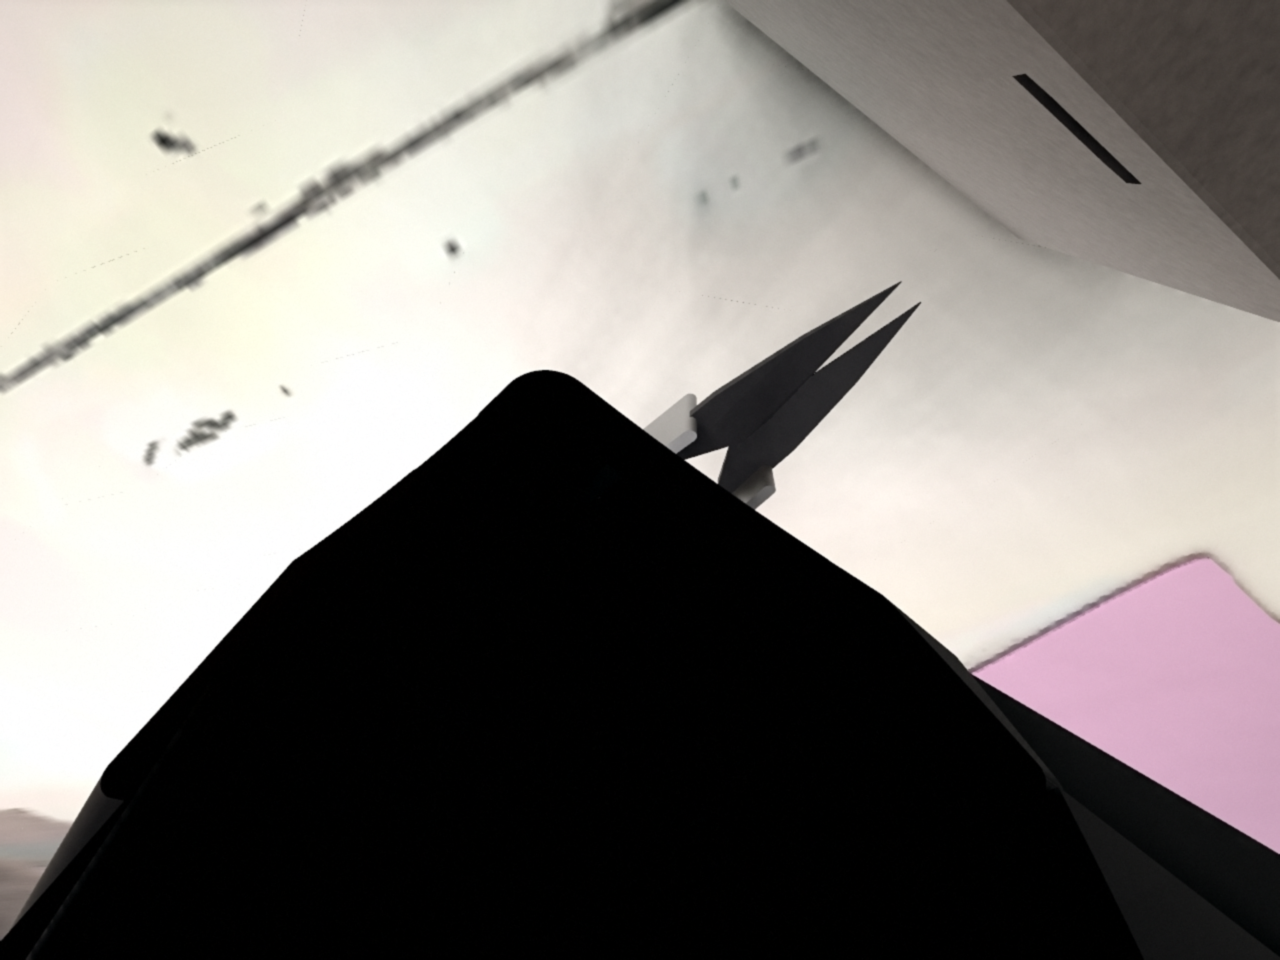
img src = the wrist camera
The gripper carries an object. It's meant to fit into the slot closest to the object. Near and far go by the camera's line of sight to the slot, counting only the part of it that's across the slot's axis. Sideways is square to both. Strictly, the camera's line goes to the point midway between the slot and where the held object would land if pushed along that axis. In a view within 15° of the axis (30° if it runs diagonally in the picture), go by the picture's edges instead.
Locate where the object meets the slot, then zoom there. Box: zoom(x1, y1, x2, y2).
zoom(540, 0, 1280, 740)
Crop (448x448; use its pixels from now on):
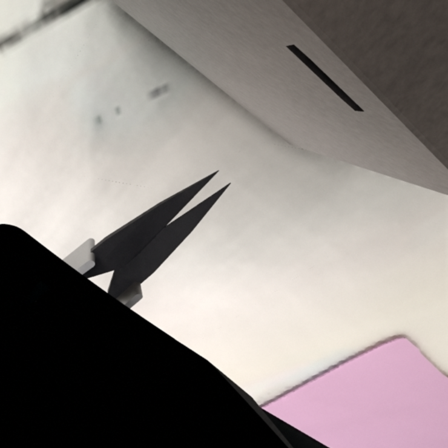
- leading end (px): (225, 176)
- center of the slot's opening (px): (326, 80)
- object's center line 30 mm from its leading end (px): (119, 264)
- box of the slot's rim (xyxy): [287, 44, 362, 111]
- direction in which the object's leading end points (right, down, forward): [0.60, -0.55, -0.58]
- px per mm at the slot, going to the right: 6.2
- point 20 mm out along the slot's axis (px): (232, 186)
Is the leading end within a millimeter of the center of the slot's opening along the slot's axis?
no
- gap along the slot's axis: 19.3 mm
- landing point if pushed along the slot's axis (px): (314, 72)
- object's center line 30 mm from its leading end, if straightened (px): (135, 281)
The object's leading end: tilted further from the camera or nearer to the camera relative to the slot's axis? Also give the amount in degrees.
nearer, 1 degree
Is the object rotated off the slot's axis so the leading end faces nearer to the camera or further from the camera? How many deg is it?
nearer, 1 degree
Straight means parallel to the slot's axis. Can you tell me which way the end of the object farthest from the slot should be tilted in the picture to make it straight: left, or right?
Right
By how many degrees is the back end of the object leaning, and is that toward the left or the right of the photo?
12°, toward the left.
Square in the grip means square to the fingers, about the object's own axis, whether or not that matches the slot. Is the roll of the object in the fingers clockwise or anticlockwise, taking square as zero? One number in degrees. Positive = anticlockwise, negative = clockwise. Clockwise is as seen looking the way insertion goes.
-12
